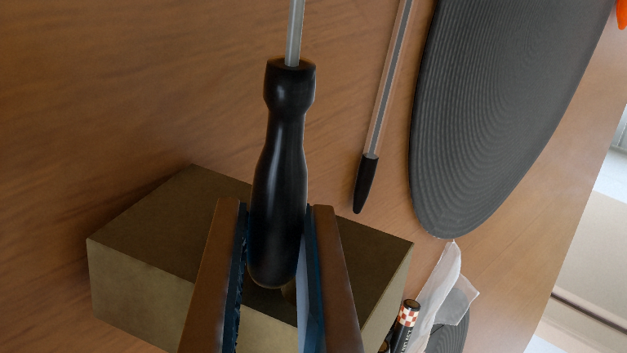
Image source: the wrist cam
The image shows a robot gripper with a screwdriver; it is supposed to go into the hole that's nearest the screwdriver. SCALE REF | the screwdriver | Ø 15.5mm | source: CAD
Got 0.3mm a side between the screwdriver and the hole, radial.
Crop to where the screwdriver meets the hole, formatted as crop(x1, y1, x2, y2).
crop(130, 80, 400, 350)
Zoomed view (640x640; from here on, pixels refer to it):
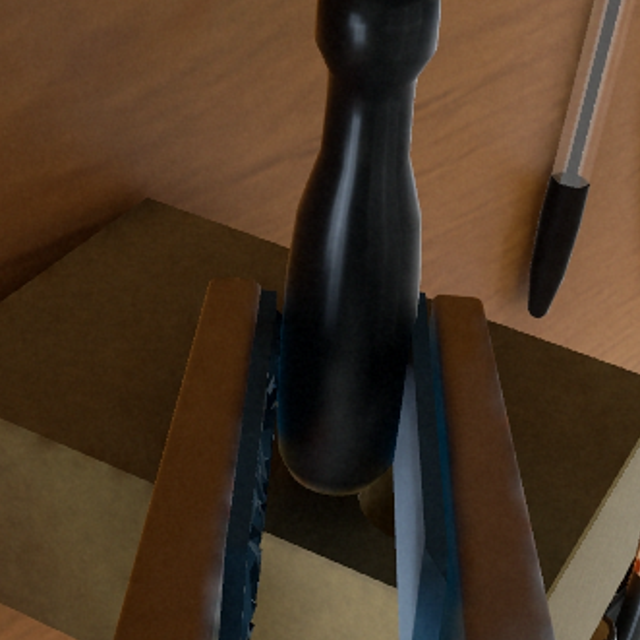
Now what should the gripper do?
Move the screwdriver 11.3 mm right. Then slide it straight in.
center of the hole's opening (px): [424, 499]
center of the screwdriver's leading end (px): [335, 471]
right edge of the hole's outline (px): [489, 507]
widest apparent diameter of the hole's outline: 131 px
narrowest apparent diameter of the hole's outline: 87 px
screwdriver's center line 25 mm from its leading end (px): [351, 300]
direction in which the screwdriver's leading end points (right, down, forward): [-0.11, 0.86, 0.50]
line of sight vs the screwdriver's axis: 50°
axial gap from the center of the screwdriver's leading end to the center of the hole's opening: 2.8 mm
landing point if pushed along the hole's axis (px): [333, 488]
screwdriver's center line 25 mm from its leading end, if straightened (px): [350, 302]
